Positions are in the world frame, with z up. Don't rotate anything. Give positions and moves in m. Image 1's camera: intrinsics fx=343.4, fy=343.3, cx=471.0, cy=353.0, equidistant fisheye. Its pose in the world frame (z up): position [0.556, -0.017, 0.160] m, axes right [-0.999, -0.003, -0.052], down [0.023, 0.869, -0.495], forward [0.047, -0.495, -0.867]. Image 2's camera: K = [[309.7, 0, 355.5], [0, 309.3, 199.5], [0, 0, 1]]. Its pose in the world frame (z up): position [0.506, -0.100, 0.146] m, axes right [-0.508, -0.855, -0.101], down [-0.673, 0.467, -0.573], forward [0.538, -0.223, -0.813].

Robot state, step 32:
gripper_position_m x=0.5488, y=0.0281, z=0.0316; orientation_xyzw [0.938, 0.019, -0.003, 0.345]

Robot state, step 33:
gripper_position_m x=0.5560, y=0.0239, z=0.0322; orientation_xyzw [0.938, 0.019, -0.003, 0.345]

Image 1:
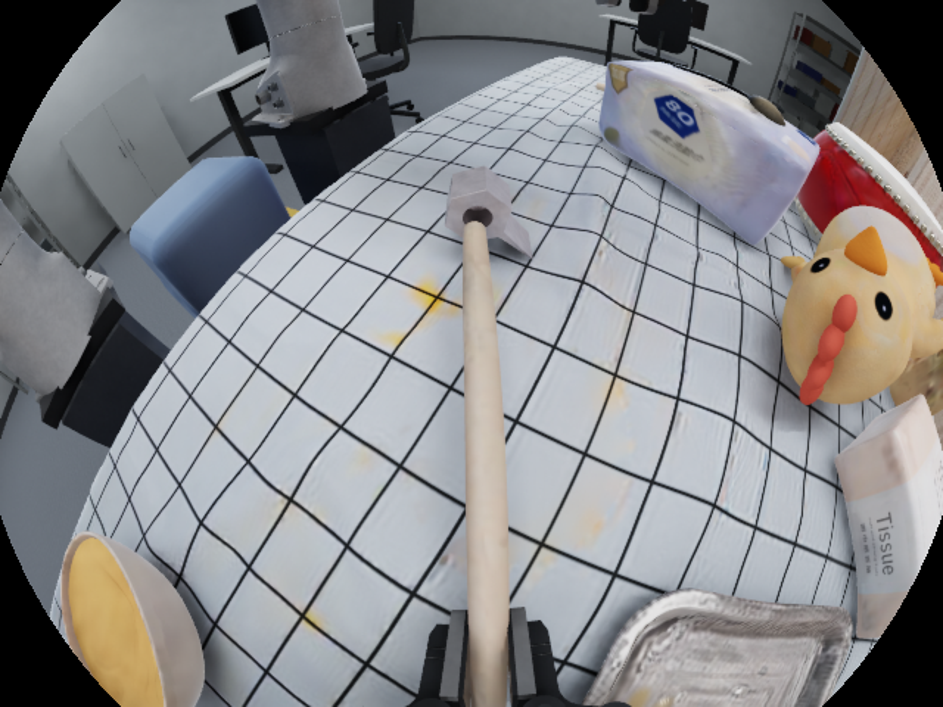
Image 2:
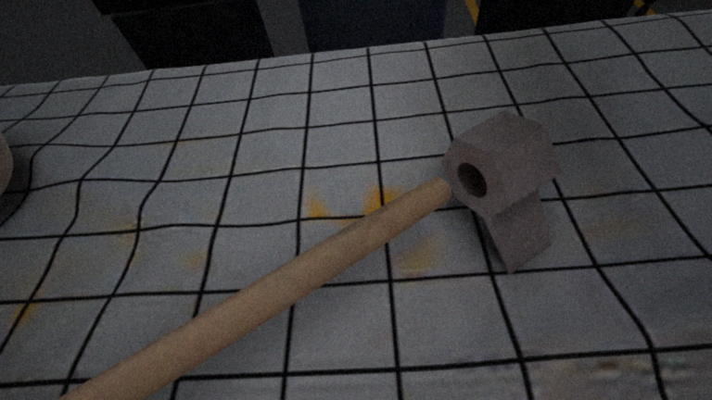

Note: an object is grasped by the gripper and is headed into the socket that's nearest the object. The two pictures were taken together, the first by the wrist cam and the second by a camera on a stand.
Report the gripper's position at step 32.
x=0.5488, y=0.0281, z=0.0316
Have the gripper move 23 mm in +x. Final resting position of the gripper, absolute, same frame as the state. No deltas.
x=0.5790, y=0.0239, z=0.0322
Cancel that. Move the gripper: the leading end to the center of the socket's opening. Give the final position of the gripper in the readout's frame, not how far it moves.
x=0.5543, y=0.0094, z=0.0281
